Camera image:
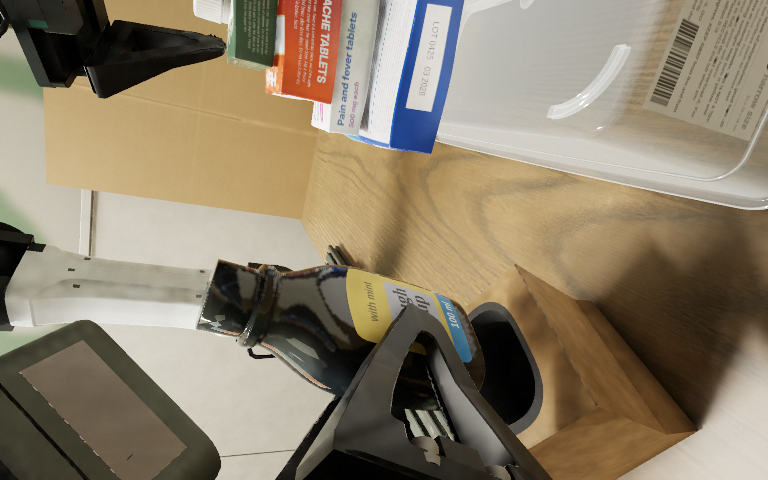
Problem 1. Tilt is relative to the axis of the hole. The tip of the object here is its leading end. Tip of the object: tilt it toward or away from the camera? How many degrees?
Away, 4.6°
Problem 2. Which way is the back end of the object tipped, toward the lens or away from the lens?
Away from the lens
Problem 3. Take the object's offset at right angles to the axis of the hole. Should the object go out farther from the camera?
Yes
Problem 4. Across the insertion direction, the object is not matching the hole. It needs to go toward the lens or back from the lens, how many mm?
Back from the lens, 2.6 mm.
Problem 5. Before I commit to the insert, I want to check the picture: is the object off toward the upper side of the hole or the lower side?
It's off toward the lower side in the picture.
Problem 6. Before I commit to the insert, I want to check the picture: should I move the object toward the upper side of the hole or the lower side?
Move it toward the upper side in the picture.
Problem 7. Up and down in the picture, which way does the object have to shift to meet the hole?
Up
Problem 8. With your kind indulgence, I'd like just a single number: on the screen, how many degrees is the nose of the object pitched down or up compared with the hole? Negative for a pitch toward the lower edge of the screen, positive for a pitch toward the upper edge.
+6.8°
